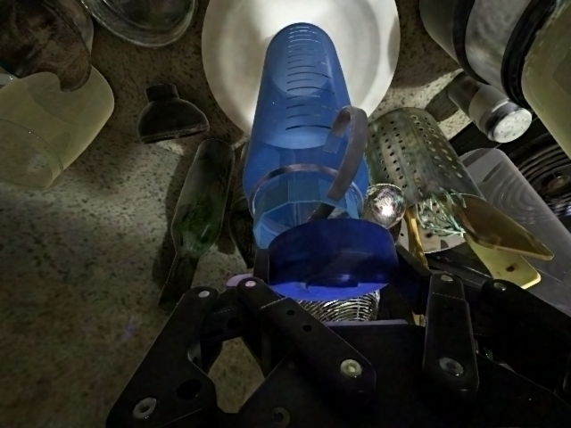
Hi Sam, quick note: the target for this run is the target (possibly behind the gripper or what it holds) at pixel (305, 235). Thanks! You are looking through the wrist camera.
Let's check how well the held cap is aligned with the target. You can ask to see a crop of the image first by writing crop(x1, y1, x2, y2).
crop(200, 118, 510, 428)
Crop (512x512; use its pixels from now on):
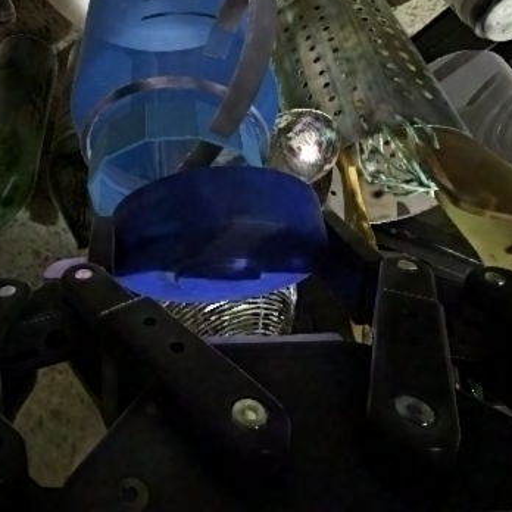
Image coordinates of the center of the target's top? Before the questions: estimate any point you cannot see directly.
[174, 195]
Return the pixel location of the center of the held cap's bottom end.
[213, 218]
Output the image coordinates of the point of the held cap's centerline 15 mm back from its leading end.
[218, 257]
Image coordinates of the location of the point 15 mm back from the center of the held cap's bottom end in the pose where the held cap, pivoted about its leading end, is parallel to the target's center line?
[217, 255]
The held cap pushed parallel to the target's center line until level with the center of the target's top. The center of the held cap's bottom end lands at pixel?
[210, 192]
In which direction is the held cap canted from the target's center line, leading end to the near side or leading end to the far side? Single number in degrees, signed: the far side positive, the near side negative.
-5
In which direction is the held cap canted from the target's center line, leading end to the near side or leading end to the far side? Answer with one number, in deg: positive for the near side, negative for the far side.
5
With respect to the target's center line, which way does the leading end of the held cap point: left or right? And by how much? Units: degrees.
1° left
